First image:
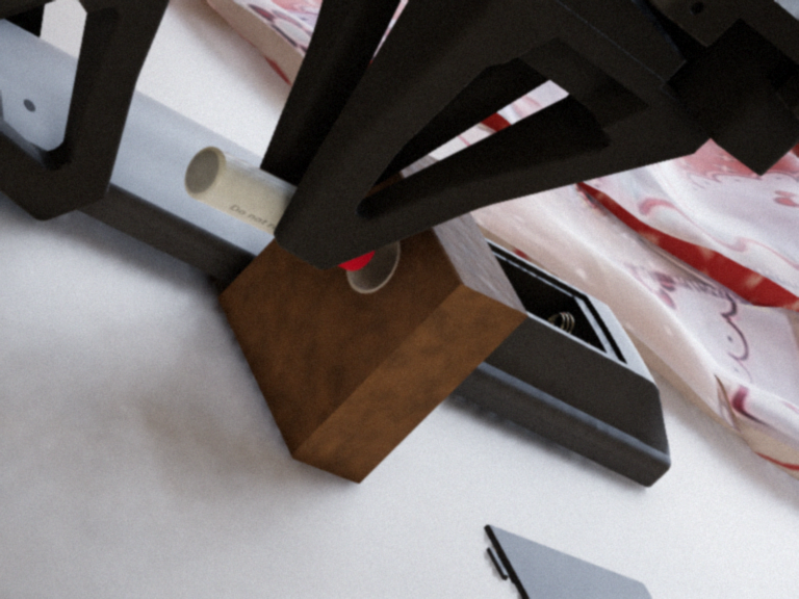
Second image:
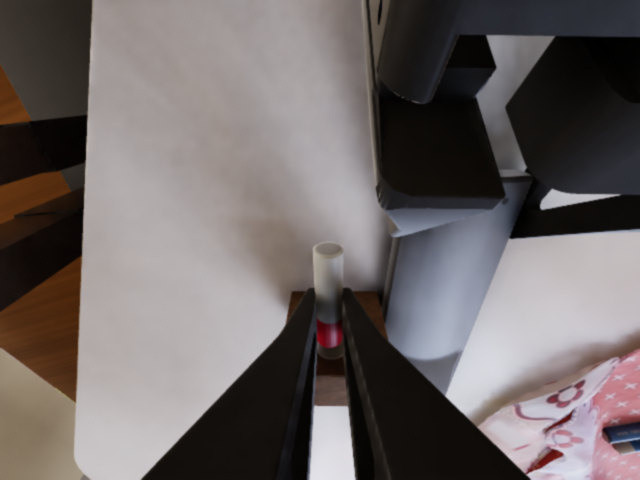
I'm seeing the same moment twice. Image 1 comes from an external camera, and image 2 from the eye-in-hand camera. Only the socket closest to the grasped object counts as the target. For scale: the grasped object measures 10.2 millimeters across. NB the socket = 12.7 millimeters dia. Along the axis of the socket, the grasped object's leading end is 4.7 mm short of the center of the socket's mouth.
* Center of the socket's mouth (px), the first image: (373, 259)
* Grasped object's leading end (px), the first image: (363, 248)
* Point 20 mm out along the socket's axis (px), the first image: (302, 226)
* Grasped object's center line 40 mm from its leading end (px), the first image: (218, 179)
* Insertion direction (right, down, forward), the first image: [0.66, 0.30, 0.69]
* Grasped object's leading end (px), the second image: (329, 340)
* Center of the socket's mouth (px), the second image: (331, 345)
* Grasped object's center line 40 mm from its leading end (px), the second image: (328, 258)
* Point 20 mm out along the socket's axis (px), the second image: (331, 309)
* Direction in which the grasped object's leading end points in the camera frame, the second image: [0.03, 0.87, 0.49]
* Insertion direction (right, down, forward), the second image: [0.03, 0.88, 0.48]
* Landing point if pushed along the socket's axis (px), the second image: (329, 348)
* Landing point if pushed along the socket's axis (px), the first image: (379, 256)
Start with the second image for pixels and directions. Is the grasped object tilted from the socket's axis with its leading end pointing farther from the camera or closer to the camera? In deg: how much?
0°
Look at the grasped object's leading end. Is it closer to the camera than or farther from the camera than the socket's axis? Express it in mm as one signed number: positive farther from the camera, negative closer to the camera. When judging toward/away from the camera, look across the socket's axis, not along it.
-1.5
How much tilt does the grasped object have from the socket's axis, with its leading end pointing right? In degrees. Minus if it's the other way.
0
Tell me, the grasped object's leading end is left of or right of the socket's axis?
Left
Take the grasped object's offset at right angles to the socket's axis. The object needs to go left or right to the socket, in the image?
Right
